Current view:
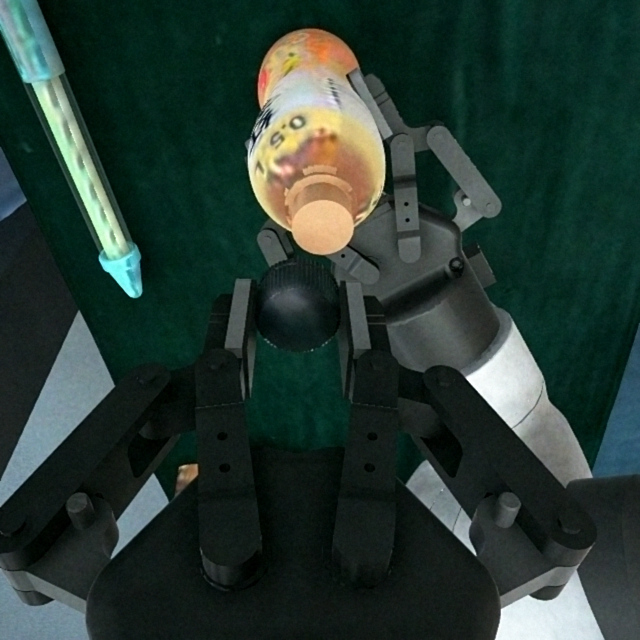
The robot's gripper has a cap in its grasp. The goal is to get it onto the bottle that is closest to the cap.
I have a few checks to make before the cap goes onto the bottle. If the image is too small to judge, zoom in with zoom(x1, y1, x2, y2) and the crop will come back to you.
zoom(150, 180, 380, 410)
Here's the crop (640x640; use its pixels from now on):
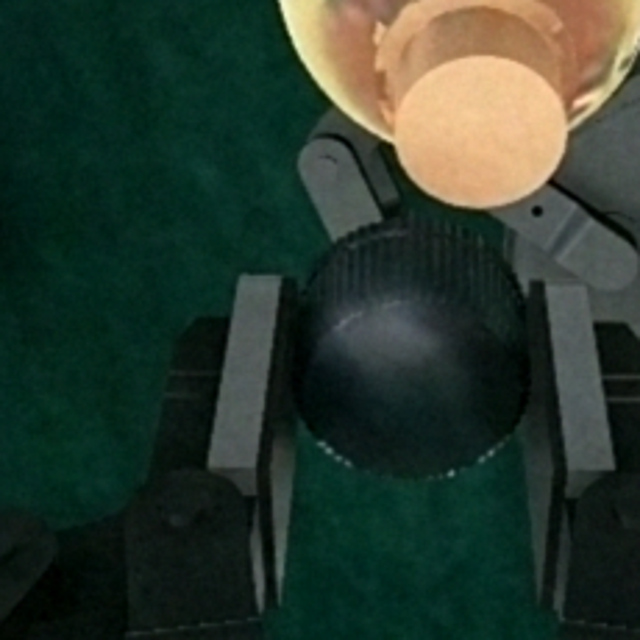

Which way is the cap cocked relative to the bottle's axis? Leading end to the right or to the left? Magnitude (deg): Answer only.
0°

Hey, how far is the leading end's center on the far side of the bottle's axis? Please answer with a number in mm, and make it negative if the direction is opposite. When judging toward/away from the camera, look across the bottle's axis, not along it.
7
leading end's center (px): (411, 317)
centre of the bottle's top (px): (480, 134)
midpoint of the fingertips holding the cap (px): (411, 366)
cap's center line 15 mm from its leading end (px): (411, 384)
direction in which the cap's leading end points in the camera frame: [-0.03, -0.58, 0.82]

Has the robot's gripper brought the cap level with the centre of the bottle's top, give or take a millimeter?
no
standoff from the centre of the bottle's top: 33 mm
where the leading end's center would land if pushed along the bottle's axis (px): (409, 180)
